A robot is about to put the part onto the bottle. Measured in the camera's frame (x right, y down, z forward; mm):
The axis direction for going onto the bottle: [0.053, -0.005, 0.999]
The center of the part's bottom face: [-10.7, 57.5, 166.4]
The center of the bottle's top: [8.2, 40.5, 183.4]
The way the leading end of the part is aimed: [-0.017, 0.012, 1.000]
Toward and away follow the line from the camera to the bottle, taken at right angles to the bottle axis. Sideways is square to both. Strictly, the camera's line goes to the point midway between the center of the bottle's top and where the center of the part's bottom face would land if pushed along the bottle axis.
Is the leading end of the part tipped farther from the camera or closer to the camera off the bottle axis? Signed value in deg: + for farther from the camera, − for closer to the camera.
2
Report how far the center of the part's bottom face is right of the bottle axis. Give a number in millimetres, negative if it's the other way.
-14.1
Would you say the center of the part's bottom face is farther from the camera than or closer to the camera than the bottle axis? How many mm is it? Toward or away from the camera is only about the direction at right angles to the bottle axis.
20.2 mm farther
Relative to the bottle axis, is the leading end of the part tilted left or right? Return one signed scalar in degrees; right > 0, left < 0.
-4
